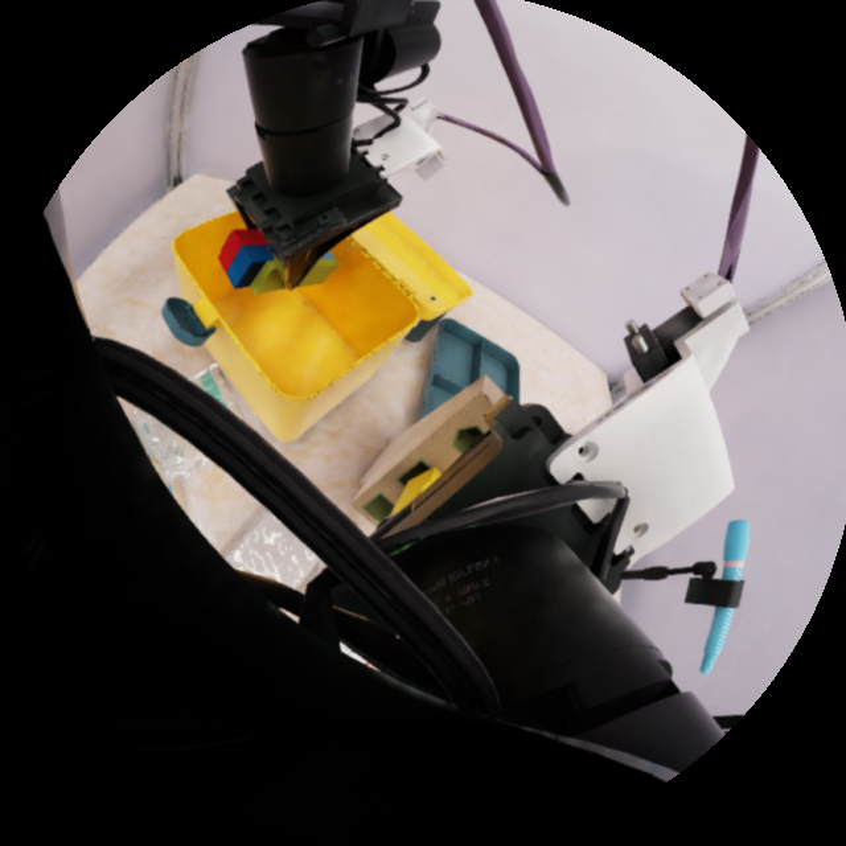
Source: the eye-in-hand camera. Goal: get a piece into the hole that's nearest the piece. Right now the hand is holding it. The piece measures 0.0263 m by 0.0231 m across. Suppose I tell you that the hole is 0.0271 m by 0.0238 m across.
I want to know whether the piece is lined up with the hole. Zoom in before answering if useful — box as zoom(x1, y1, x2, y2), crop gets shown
zoom(370, 440, 510, 580)
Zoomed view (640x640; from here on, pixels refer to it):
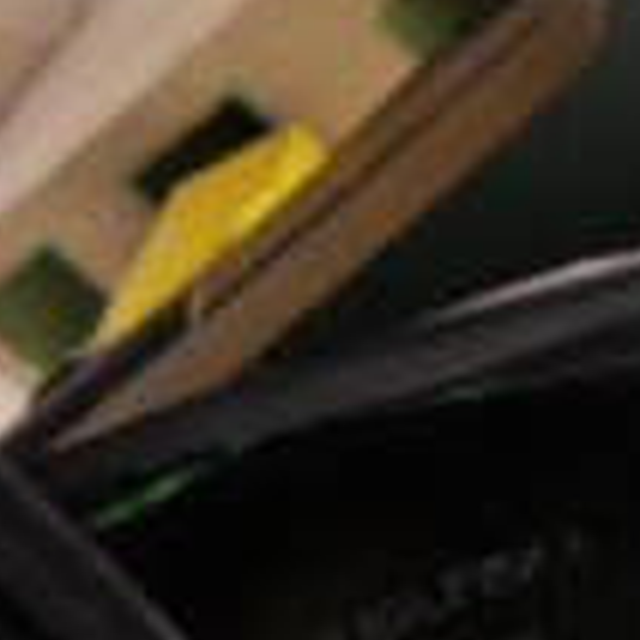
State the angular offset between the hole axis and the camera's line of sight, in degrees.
39.4°
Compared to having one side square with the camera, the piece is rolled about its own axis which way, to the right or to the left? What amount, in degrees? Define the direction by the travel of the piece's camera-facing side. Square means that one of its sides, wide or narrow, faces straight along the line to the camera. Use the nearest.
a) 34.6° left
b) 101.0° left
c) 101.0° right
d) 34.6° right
d
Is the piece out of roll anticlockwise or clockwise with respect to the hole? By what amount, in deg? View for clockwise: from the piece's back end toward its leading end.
Clockwise, 8.6°
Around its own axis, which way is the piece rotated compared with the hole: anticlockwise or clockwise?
Clockwise
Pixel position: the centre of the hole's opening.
x=233, y=188
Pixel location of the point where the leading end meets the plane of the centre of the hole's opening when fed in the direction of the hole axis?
x=278, y=203
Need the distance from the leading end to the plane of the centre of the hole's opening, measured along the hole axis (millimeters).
0.5 mm
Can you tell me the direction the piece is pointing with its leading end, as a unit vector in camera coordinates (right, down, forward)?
[0.25, -0.40, 0.88]
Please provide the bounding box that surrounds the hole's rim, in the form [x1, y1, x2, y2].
[129, 95, 342, 272]
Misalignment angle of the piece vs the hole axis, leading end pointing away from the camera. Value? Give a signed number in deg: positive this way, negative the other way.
1.4
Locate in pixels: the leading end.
x=278, y=205
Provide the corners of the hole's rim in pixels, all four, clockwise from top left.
x=129, y=180, x=234, y=95, x=342, y=195, x=232, y=272
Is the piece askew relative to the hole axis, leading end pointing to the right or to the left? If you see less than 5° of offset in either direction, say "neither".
neither
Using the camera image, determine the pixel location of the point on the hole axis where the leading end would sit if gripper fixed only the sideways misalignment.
x=232, y=189
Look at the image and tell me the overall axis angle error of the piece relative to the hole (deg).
1.4°
